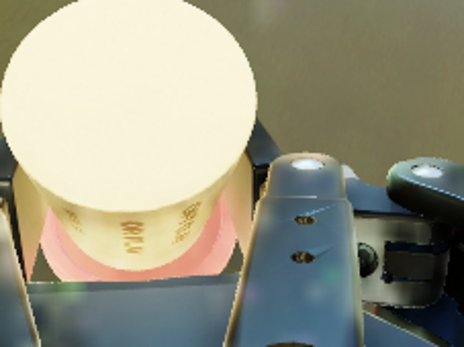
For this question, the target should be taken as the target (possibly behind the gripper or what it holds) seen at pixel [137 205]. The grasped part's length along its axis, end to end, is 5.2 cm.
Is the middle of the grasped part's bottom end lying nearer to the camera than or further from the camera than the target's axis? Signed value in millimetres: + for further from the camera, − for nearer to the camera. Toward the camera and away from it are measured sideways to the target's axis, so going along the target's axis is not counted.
-2.5

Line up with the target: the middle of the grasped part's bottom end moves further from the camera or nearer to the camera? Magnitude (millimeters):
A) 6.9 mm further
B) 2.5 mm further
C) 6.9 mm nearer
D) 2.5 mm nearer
B

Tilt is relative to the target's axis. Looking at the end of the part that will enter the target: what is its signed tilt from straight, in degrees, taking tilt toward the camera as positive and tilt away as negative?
-9°

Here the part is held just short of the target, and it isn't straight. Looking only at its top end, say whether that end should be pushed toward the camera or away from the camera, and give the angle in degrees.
Away from the camera, 9°
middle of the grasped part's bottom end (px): [135, 198]
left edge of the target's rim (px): [50, 210]
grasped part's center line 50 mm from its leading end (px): [127, 96]
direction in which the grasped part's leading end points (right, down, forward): [0.09, 0.37, 0.93]
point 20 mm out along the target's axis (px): [135, 163]
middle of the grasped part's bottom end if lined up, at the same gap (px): [136, 189]
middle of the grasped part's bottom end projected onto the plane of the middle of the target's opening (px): [135, 214]
